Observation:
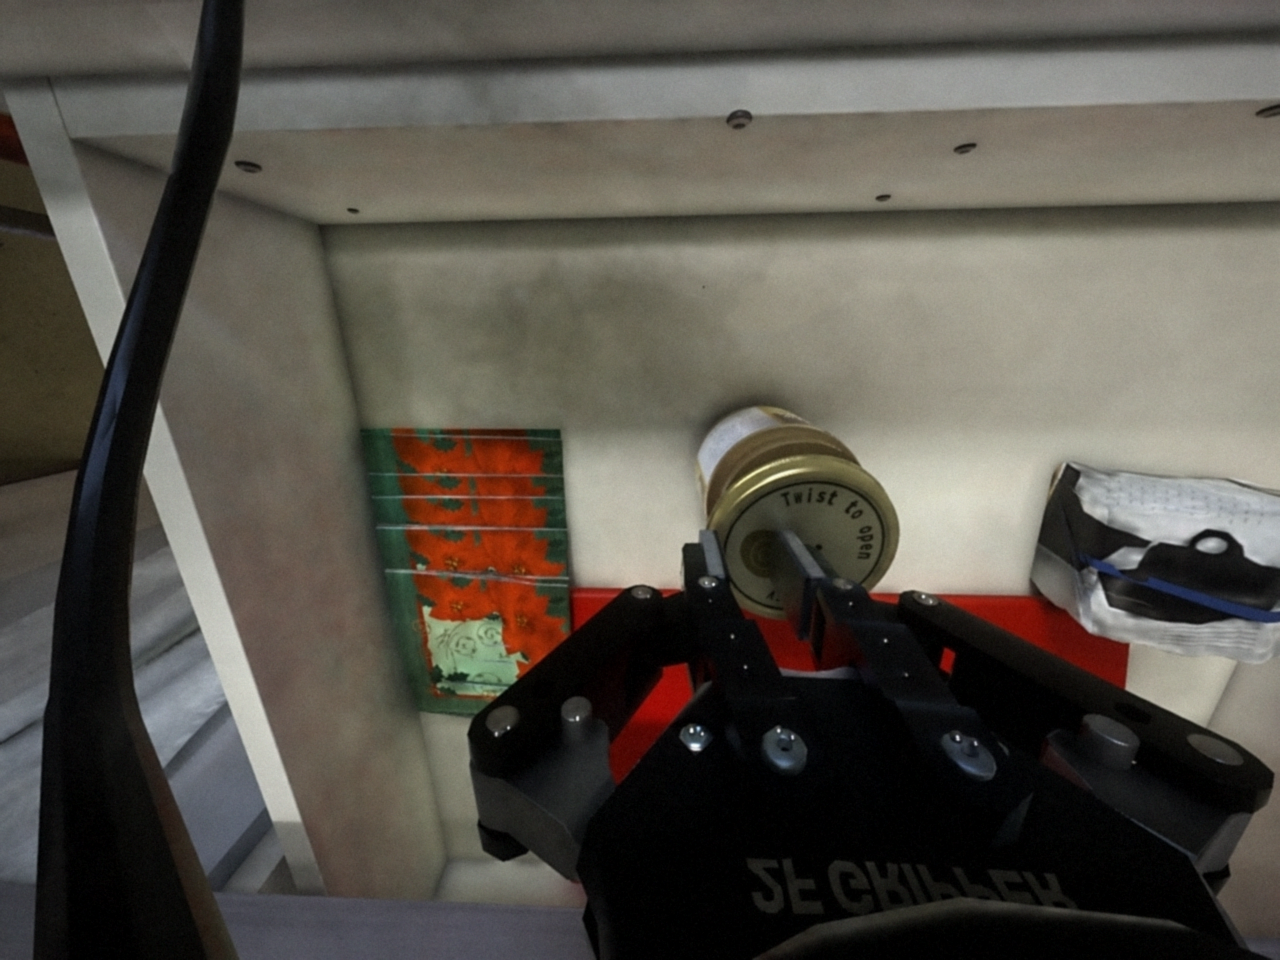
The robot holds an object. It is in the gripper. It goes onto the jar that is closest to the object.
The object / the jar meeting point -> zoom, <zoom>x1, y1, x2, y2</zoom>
<zoom>630, 360, 940, 670</zoom>
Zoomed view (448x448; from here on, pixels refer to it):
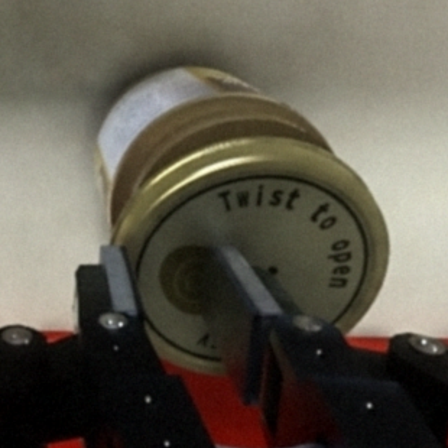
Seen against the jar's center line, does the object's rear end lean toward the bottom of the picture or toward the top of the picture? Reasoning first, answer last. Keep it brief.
Leading end at (240, 257)
10 mm back along its center line: (251, 279)
If it were straight, that would be at (251, 274)
The difference has a component of 5.6 px toward the bottom of the picture
At about 3.5 px/mm, that's 5.6 / 3.5 = 1.6 mm
Its rear end leans asin(1.6 / 10) = 9° that way, so its leading end points toward the top of the picture
Answer: down
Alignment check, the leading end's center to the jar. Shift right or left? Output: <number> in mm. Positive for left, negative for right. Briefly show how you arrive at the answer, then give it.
Leading end at (240, 257), jar at (240, 229)
Gap along the axis ≈ 13.5 mm
Pushed straight on, it lands at (226, 238)
Its miss has a component of 13.3 px left
Scale that way ≈ 3.43 px/mm
Offset = 13.3 / 3.43 = 3.9 mm
Answer: -3.9
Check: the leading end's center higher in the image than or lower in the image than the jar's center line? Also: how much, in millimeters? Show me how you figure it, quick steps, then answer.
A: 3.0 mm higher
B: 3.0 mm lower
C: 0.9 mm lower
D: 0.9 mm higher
Leading end at (240, 257), jar at (240, 229)
Gap along the axis ≈ 13.5 mm
Pushed straight on, it lands at (226, 238)
Its miss has a component of 9.4 px toward the bottom of the picture
Scale that way ≈ 3.16 px/mm
Offset = 9.4 / 3.16 = 3.0 mm
Answer: B
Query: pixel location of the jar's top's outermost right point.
(356, 230)
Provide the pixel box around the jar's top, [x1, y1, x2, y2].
[126, 118, 358, 328]
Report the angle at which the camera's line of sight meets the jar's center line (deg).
28
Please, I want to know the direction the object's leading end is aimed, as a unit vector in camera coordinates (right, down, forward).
[0.03, -0.45, 0.89]
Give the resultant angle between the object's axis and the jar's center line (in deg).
9
